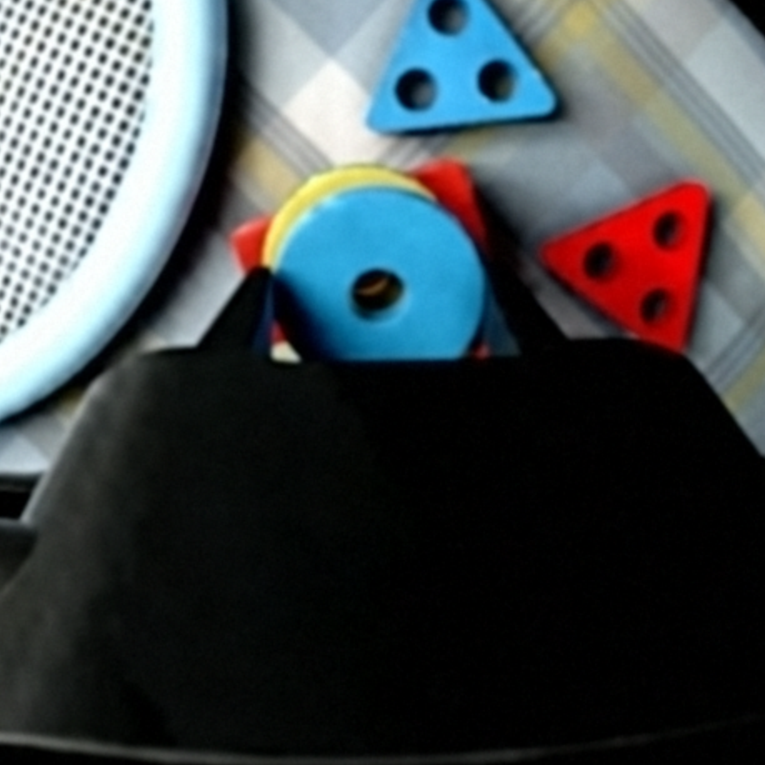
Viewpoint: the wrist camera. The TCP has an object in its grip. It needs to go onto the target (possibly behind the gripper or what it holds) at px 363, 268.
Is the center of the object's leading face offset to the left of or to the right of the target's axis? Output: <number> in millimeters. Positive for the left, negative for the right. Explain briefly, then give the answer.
Leading end at (377, 284), target at (363, 268)
Gap along the axis ≈ 5.5 mm
Pushed straight on, it lands at (377, 279)
Its miss has a component of 14.1 px to the right
Scale that way ≈ 4.54 px/mm
Offset = 14.1 / 4.54 = 3.1 mm
=> -3.1
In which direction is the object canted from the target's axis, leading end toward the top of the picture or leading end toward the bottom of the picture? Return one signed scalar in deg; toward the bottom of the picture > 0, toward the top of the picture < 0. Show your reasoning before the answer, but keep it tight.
Leading end at (377, 284)
10 mm back along its center line: (379, 301)
If it were straight, that would be at (379, 293)
The difference has a component of 7.8 px toward the bottom of the picture
At about 4.85 px/mm, that's 7.8 / 4.85 = 1.6 mm
Its back end leans asin(1.6 / 10) = 9° that way, so its leading end points toward the top of the picture
=> -9
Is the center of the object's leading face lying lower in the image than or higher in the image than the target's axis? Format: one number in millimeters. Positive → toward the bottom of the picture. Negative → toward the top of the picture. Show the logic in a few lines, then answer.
Leading end at (377, 284), target at (363, 268)
Gap along the axis ≈ 5.5 mm
Pushed straight on, it lands at (377, 279)
Its miss has a component of 11.3 px toward the bottom of the picture
Scale that way ≈ 4.47 px/mm
Offset = 11.3 / 4.47 = 2.5 mm
=> 2.5
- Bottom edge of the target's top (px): (363, 364)
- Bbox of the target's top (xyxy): [265, 169, 462, 364]
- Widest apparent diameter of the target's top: 199 px
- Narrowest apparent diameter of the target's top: 194 px
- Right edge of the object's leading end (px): (479, 283)
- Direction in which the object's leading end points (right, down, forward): [-0.01, -0.26, 0.97]
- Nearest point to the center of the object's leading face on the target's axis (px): (363, 272)
